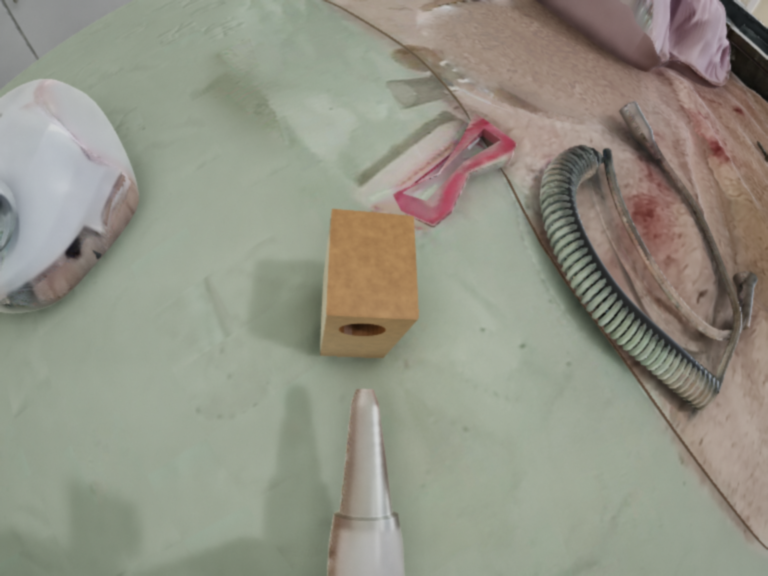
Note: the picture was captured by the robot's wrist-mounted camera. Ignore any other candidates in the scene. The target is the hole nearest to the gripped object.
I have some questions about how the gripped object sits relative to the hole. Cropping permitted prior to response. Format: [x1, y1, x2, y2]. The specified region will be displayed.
[250, 260, 550, 560]
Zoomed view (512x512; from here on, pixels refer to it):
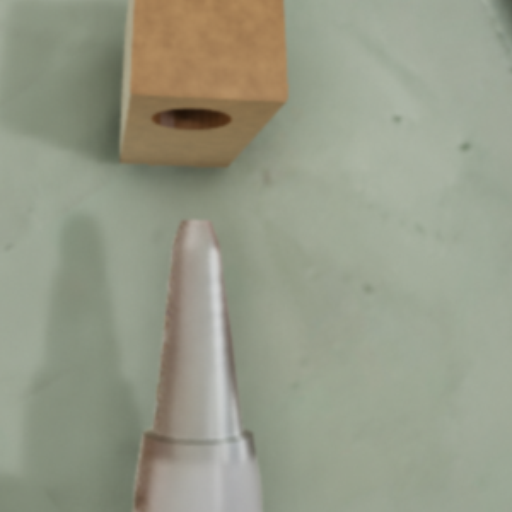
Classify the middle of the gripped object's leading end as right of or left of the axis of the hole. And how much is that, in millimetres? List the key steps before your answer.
Leading end at [195, 221], hole at [191, 119]
Gap along the axis ≈ 16.6 mm
Pushed straight in, it lands at [196, 124]
Its miss has a component of 4.4 px right
Scale that way ≈ 5.95 px/mm
Offset = 4.4 / 5.95 = 0.7 mm
So: right, 0.7 mm
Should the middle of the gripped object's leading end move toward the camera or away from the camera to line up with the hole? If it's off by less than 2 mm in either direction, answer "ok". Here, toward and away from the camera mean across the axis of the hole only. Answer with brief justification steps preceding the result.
Leading end at [195, 221], hole at [191, 119]
Gap along the axis ≈ 16.6 mm
Pushed straight in, it lands at [196, 124]
Its miss has a component of 4.5 px away from the camera
Scale that way ≈ 1.63 px/mm
Offset = 4.5 / 1.63 = 2.8 mm
So: toward
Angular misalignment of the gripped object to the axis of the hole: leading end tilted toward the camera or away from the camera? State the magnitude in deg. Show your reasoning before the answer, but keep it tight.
If it were straight, the gripped object would be seen about 83° from end-on
It's seen about 83° from end-on
Its rear end leans 83 - 83 = 0°
So: 0°
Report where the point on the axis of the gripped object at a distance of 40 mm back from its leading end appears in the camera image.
[196, 461]
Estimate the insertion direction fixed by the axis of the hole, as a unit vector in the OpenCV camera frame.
[-0.01, -0.93, 0.38]
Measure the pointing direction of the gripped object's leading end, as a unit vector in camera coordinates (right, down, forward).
[-0.01, -0.93, 0.37]
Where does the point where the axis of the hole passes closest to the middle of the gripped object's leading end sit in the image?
[191, 218]
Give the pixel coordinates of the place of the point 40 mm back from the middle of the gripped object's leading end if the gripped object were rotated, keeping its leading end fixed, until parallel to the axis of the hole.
[197, 461]
